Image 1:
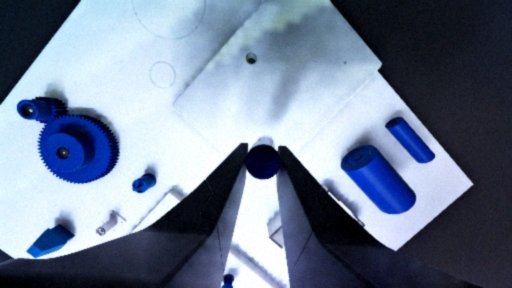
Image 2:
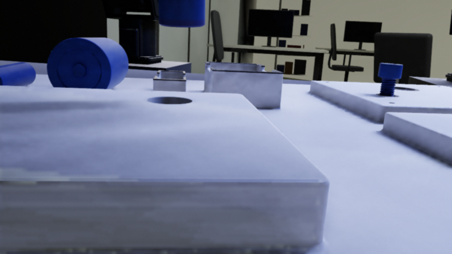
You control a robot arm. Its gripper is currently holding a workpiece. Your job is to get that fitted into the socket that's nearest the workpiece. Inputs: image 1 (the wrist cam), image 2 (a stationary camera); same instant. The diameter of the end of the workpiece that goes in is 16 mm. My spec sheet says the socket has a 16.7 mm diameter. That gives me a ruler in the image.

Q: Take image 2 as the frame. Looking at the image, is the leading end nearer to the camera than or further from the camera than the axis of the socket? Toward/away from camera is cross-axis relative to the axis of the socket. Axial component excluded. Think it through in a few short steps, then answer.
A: Leading end at x=182, y=25, socket at x=169, y=100
Gap along the axis ≈ 27.2 mm
Pushed straight in, it lands at x=180, y=102
Its miss has a component of 1.7 px nearer to the camera
Scale that way ≈ 0.45 px/mm
Offset = 1.7 / 0.45 = 3.8 mm
So: Nearer

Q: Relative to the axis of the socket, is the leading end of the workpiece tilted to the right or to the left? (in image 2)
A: Right

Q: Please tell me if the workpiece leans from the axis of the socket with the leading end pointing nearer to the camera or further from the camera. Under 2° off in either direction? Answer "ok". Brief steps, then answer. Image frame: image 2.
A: If it were straight, the workpiece would be seen about 91° from end-on
It's seen about 85° from end-on
Its back end leans 91 - 85 = 6° nearer to the camera, so its leading end points further from the camera
So: Further
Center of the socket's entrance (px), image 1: x=265, y=144
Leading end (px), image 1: x=261, y=151
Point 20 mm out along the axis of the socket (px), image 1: x=267, y=149
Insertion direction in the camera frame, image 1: [-0.03, -0.15, 0.99]
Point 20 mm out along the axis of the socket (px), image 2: x=170, y=45
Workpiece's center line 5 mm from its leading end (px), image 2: x=182, y=10
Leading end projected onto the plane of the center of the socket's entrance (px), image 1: x=259, y=145
